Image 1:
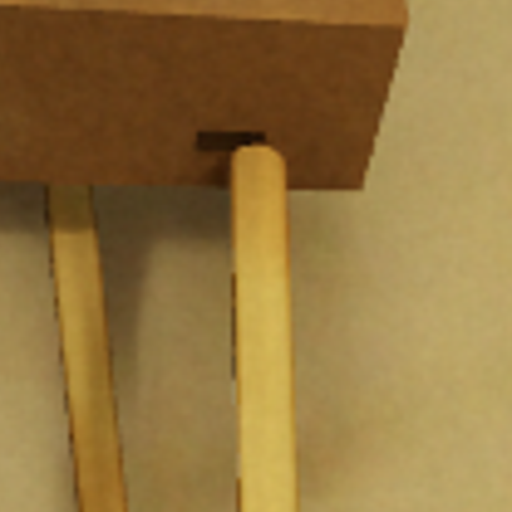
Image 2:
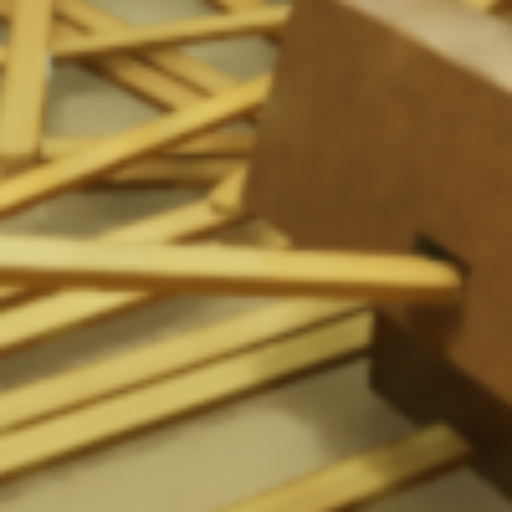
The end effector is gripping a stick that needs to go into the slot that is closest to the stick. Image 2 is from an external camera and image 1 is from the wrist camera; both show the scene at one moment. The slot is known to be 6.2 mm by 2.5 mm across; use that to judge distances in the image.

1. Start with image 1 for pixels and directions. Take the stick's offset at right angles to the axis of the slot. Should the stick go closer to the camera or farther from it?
Closer

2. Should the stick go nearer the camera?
Yes

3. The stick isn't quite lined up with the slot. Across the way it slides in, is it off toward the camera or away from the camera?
away

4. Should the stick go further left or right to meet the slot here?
left

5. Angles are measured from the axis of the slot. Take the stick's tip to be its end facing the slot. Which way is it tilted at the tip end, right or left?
right
